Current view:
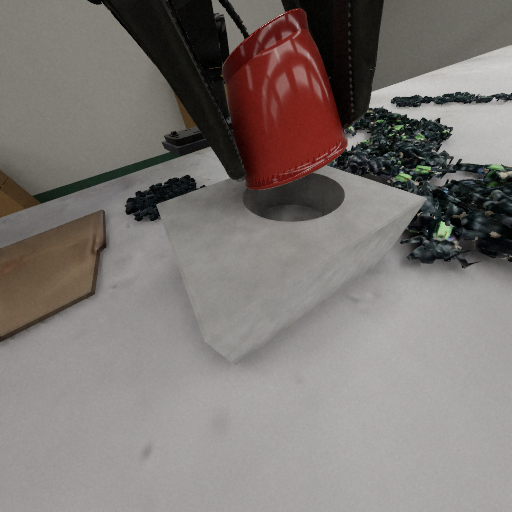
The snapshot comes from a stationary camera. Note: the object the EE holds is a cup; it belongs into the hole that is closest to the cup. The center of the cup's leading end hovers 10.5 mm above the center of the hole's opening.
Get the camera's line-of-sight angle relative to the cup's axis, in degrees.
77°

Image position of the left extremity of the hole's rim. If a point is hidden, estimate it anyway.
[243, 193]

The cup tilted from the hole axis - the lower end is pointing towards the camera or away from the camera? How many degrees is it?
Towards, 6°

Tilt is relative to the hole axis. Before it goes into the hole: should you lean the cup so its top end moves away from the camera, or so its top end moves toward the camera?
toward

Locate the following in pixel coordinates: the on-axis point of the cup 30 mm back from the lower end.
[262, 55]

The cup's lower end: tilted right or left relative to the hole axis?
Right

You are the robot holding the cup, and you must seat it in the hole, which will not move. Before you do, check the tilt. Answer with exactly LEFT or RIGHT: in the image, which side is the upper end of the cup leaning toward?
LEFT

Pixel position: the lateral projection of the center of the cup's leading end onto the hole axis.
[292, 165]

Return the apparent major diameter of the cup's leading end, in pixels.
110 px

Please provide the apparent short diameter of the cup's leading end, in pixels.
26 px

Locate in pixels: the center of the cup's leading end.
[291, 165]

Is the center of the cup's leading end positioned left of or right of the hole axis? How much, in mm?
Left, 0.5 mm

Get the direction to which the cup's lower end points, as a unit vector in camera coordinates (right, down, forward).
[0.40, 0.71, 0.58]

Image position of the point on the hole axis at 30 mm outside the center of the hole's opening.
[295, 95]

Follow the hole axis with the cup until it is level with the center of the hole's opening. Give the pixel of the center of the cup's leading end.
[289, 191]

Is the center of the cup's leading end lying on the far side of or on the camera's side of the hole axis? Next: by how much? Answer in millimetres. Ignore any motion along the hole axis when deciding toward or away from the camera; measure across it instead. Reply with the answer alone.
Far side, 0.7 mm

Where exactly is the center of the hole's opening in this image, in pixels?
[290, 191]
